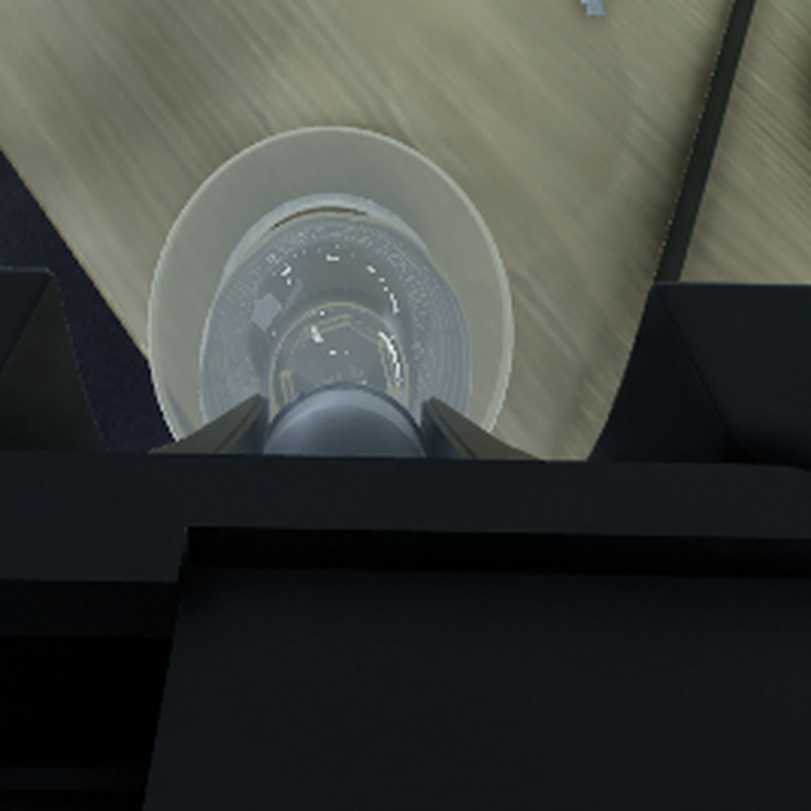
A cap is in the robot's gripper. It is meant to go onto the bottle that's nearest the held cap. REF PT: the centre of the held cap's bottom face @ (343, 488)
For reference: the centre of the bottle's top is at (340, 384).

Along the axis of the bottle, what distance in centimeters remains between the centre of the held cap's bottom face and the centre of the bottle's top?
Can't tell exactly from nearly end-on: about 1.30 to 3.20 cm. A side view would help.
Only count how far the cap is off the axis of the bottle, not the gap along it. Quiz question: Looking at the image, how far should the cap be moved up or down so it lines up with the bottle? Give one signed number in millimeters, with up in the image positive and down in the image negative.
+11.5 mm
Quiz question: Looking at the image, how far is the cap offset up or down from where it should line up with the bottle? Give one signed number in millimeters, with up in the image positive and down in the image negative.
-11.5 mm
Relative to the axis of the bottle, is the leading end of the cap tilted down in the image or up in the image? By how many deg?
Unclear from this view: somewhere between 23° up and 13° down. I'd look again from closer, or from another side.
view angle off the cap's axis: 15°
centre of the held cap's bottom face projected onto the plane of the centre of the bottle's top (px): (341, 462)
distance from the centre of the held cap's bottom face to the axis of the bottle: 1.15 cm
